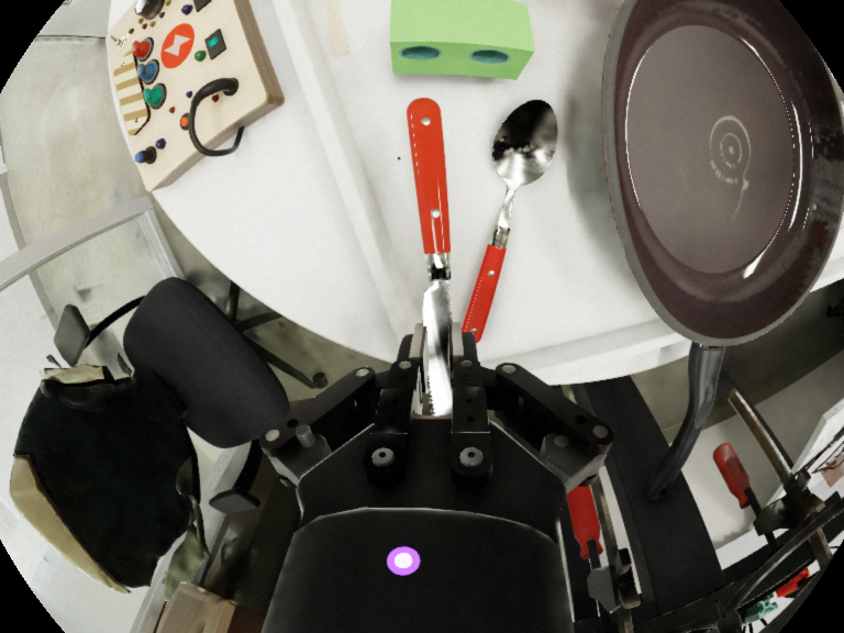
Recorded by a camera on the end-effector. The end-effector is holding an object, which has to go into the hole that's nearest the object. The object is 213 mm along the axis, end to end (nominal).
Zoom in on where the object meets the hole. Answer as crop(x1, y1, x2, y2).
crop(290, 0, 550, 260)
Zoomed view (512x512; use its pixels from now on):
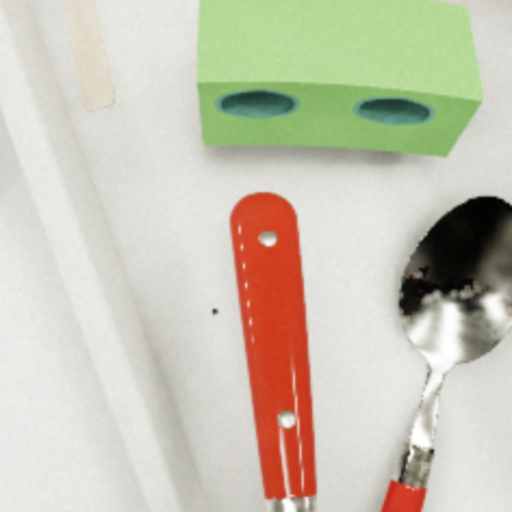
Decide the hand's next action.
Swing the object's tail end 4° left, pivoting on its leading end. Move the object 12.3 mm toward the camera. Then slide it straight in.
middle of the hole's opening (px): (257, 104)
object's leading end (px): (260, 193)
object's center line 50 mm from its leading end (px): (277, 359)
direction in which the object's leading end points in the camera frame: [-0.09, -0.97, -0.21]
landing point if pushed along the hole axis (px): (259, 126)
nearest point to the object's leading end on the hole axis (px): (258, 173)
